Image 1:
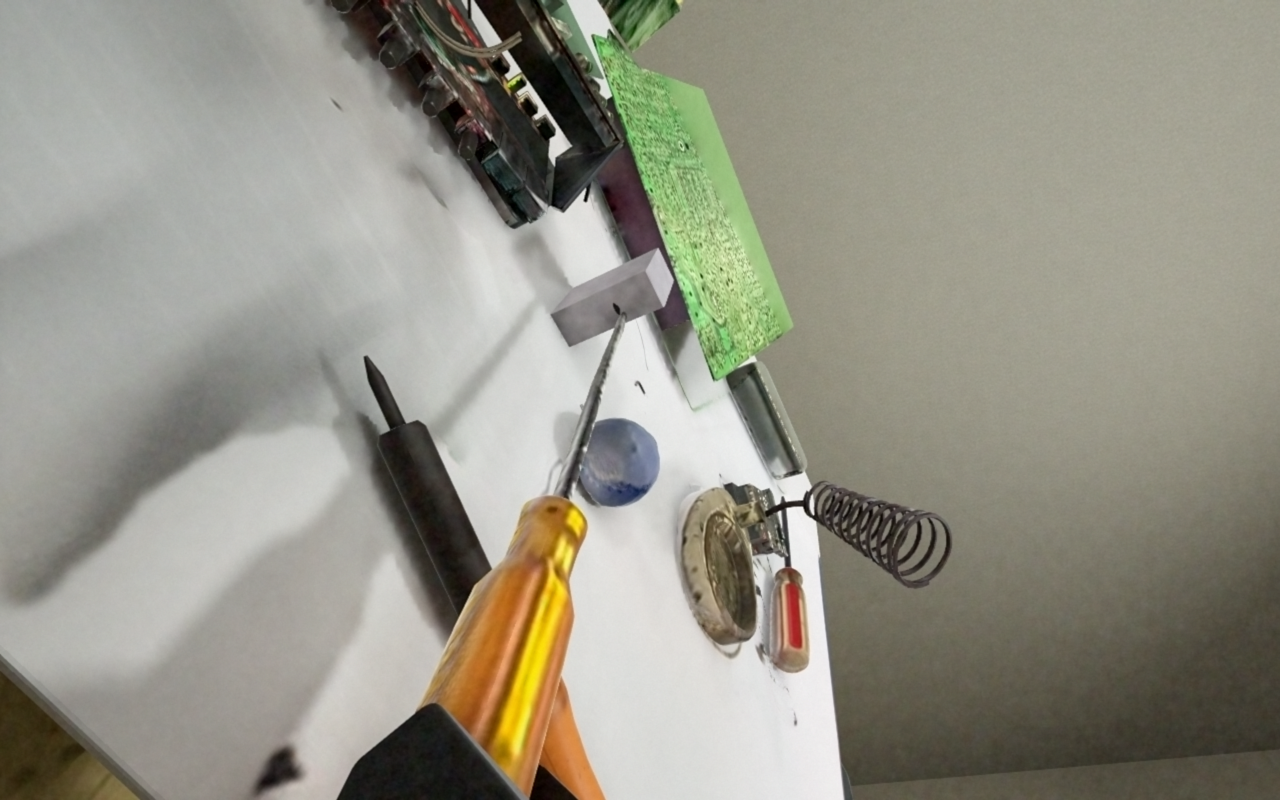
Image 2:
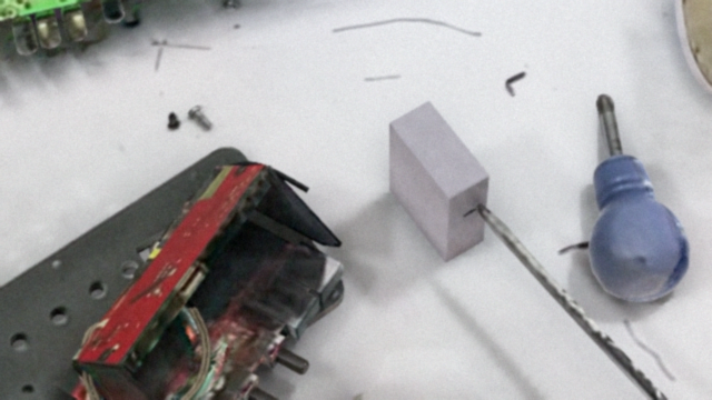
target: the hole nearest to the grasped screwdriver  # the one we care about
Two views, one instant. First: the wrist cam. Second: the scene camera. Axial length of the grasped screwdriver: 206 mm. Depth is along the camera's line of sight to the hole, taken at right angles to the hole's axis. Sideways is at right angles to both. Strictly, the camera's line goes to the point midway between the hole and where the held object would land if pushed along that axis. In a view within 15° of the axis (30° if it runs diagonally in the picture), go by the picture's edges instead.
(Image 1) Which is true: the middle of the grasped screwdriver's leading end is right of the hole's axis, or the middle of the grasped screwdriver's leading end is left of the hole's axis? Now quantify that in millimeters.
4.1 mm right

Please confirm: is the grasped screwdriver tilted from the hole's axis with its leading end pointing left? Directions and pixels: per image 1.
yes

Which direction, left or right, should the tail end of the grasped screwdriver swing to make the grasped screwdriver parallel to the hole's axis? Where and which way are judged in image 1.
left

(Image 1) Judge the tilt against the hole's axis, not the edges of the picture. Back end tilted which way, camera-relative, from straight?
Away from the camera.
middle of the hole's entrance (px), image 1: [616, 308]
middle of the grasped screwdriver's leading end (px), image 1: [625, 313]
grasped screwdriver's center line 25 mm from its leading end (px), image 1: [615, 338]
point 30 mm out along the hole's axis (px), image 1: [602, 334]
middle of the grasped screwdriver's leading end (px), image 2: [478, 205]
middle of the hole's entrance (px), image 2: [470, 212]
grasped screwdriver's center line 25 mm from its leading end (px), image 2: [521, 251]
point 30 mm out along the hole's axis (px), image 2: [516, 271]
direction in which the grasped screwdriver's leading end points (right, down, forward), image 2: [-0.60, -0.68, 0.41]
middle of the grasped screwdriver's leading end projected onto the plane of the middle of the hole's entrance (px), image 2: [477, 204]
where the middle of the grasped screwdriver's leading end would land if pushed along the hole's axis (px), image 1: [625, 312]

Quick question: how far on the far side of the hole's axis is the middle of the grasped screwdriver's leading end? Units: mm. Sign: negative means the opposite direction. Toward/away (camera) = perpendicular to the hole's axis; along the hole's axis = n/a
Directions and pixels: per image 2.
-1.3

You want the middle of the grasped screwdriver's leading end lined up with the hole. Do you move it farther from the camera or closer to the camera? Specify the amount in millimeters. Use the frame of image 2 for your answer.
1.3 mm farther

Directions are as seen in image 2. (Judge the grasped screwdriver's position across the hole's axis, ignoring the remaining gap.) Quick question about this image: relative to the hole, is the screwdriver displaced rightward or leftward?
It's displaced rightward.

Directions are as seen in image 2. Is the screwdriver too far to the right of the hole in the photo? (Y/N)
Y
